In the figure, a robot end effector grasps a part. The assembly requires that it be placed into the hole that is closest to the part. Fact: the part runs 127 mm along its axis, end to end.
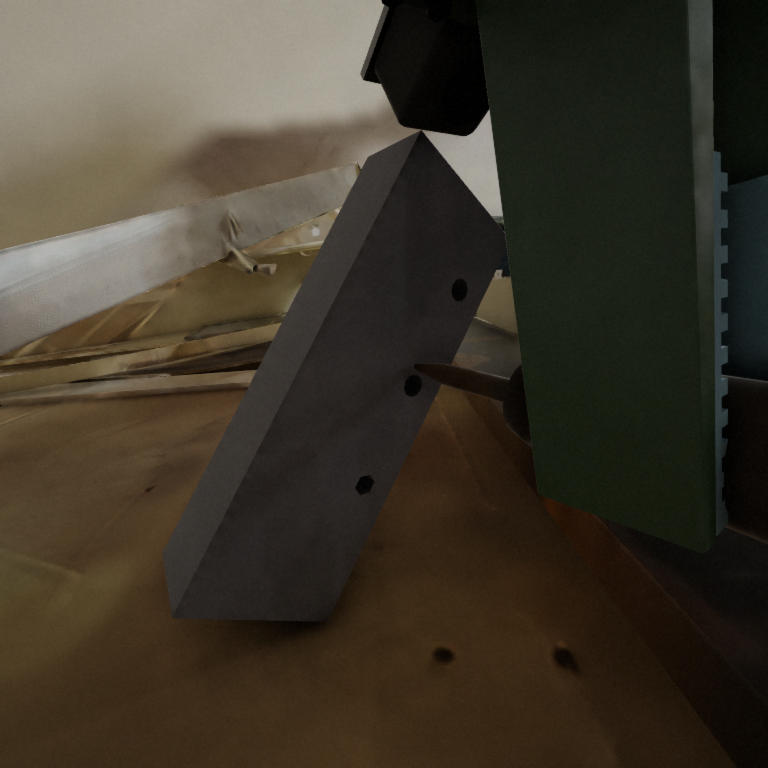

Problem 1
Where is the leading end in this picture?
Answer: [416, 366]
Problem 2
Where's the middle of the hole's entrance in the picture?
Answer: [413, 385]
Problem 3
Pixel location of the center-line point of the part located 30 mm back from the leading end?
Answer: [492, 387]
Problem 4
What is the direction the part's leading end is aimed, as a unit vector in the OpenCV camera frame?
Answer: [-0.55, -0.21, 0.81]
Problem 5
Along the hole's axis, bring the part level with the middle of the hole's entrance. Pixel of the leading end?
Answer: [413, 366]
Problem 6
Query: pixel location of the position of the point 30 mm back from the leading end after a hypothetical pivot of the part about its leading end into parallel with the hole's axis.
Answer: [492, 388]
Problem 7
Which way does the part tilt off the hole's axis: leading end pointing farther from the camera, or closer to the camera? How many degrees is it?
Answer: Farther, 1°
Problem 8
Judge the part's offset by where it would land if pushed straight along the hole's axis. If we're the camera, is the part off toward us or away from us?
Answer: toward us
